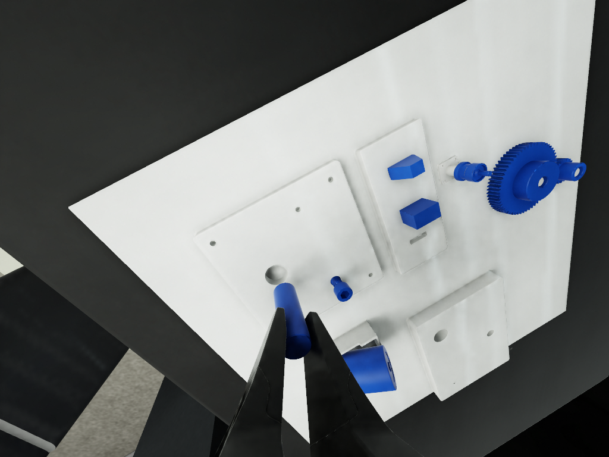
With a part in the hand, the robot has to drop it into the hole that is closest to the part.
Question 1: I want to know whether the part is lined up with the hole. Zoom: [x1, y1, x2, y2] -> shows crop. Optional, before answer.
[220, 220, 370, 370]
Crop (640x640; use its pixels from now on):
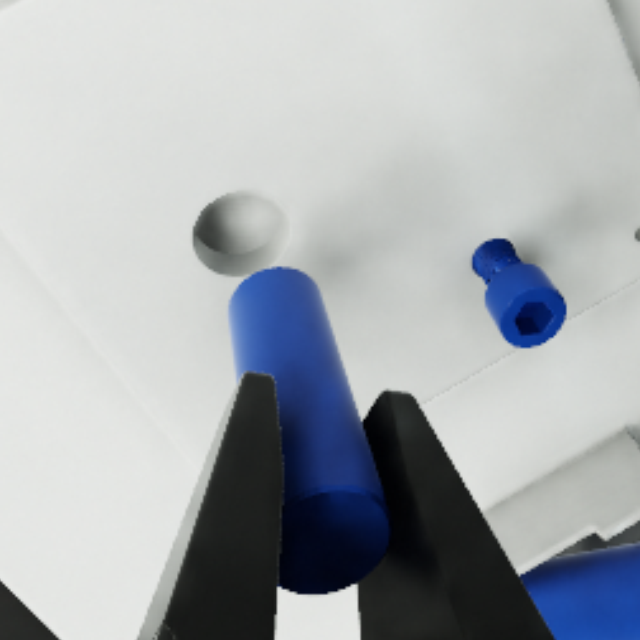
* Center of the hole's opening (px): (242, 234)
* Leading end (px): (275, 307)
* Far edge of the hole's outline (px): (251, 275)
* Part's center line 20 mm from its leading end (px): (292, 384)
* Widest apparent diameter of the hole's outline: 98 px
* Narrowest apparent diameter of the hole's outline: 83 px
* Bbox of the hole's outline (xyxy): [193, 191, 290, 276]
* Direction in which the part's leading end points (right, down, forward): [-0.21, -0.28, 0.94]
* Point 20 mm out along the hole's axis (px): (255, 302)
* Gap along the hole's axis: 12.3 mm
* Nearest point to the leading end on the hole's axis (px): (250, 274)
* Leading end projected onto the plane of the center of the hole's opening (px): (265, 266)
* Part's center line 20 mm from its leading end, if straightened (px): (294, 389)
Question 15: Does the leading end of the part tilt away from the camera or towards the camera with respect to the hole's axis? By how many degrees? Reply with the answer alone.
3° away
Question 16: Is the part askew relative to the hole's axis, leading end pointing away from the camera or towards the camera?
Away
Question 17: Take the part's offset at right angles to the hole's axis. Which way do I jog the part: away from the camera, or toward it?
toward
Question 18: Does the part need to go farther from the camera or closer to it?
Closer to the camera, by 7.7 mm.
